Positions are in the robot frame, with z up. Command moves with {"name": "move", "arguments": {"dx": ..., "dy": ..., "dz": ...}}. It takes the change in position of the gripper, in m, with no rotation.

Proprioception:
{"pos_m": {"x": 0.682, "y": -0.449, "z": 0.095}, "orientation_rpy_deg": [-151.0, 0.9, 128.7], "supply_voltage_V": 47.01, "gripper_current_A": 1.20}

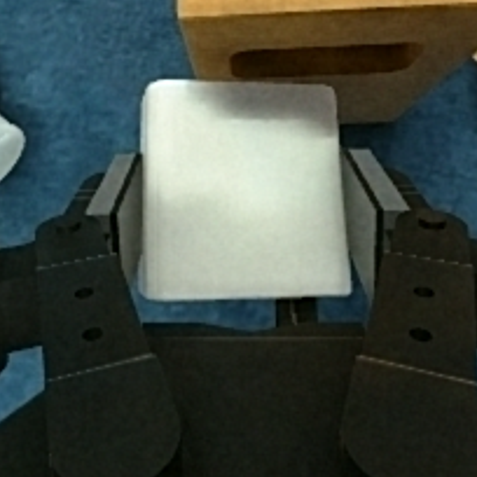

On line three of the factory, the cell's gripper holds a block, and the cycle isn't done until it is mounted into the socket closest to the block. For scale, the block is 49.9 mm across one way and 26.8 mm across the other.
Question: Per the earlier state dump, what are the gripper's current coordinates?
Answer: {"x": 0.682, "y": -0.449, "z": 0.095}
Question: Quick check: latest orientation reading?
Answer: [-151.0, 0.9, 128.7]
